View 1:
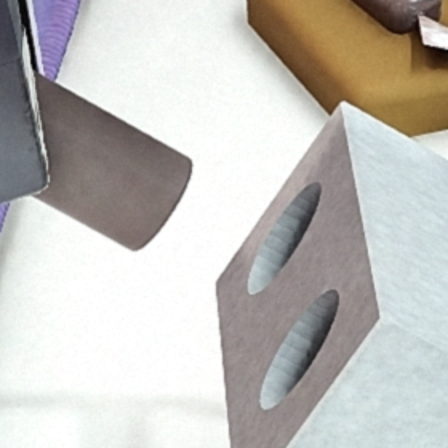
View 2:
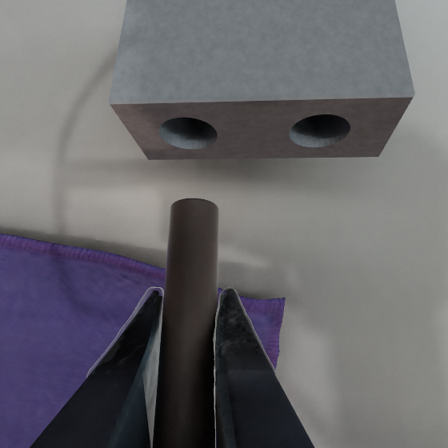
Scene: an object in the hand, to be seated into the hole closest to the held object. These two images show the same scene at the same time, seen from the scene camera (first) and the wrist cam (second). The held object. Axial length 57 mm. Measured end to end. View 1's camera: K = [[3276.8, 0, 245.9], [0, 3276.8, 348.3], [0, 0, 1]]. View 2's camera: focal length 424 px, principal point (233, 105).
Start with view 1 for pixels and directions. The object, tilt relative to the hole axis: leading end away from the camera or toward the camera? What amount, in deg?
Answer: away, 1 degree
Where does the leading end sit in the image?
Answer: (164, 206)
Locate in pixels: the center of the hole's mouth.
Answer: (284, 238)
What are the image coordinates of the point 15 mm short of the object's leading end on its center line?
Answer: (74, 157)
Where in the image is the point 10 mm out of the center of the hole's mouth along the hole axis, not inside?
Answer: (225, 206)
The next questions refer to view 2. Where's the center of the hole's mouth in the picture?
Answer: (188, 134)
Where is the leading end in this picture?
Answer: (194, 207)
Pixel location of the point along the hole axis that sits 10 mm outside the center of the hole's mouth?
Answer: (185, 170)
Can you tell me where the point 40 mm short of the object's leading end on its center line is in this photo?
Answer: (186, 402)
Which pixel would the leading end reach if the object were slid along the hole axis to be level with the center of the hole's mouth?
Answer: (199, 140)
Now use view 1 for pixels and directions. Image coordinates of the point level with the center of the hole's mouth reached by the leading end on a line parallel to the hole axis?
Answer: (271, 264)
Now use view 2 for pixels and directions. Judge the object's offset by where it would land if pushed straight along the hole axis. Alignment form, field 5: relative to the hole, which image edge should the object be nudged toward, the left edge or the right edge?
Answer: Left edge
